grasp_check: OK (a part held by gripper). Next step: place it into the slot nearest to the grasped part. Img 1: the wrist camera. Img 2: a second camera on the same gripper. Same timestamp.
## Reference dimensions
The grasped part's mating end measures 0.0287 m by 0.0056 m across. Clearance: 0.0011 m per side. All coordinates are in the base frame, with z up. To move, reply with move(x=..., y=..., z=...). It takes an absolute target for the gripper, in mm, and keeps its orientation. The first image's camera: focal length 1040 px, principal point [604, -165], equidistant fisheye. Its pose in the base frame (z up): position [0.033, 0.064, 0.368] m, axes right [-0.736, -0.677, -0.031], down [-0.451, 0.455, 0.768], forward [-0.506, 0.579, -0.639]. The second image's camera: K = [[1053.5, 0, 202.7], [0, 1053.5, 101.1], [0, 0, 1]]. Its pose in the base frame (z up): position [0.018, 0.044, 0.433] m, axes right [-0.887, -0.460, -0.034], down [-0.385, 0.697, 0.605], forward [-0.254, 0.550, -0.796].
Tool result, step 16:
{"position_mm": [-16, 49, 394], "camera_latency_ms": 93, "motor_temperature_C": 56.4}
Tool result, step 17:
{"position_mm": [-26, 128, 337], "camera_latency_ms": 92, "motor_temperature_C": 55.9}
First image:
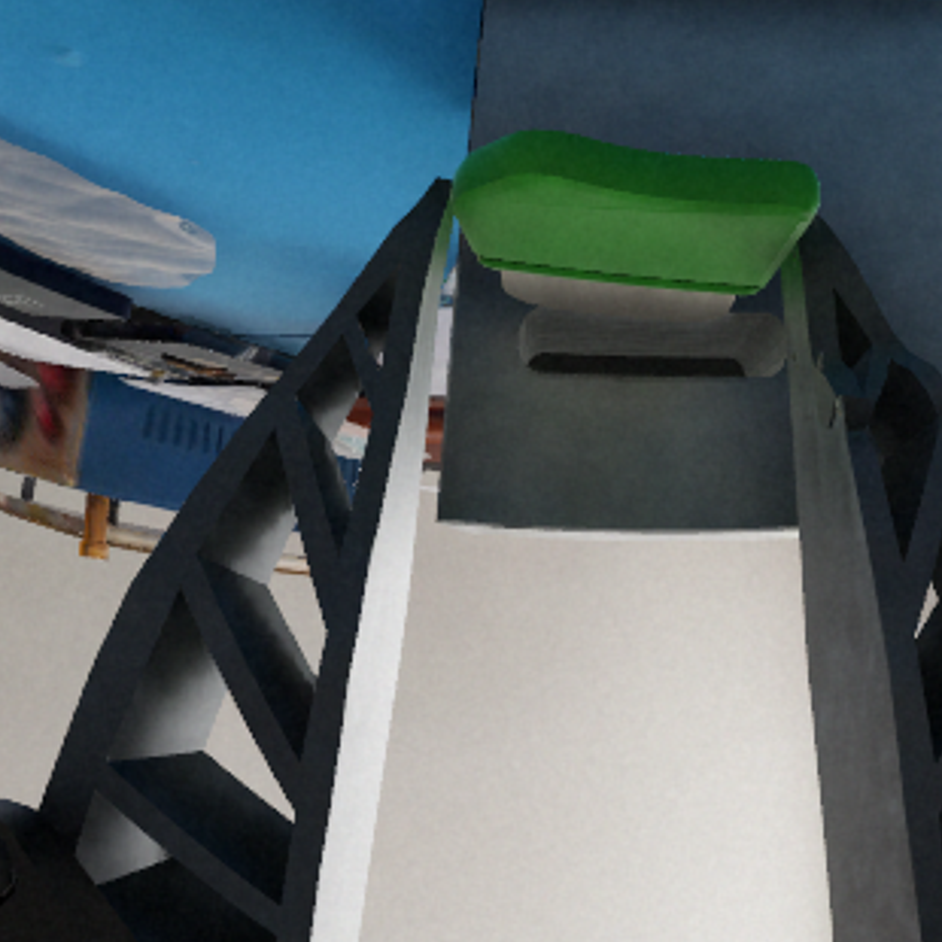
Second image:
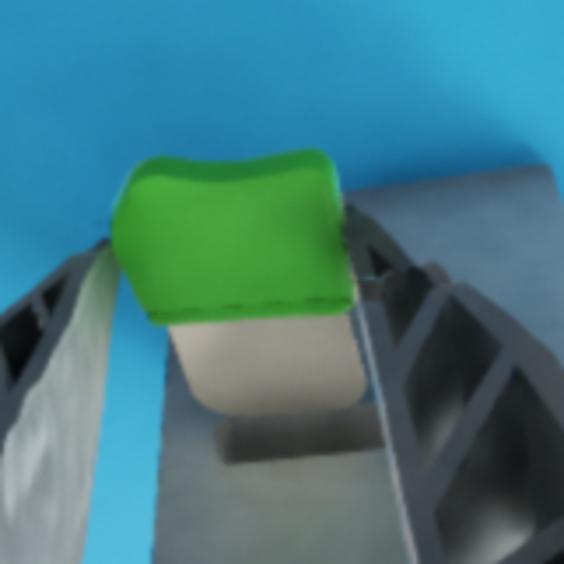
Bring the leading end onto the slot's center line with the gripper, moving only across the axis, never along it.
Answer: move(x=-30, y=125, z=340)
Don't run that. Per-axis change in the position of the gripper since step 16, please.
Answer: [-10, 79, -57]
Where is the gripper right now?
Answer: [-26, 128, 337]
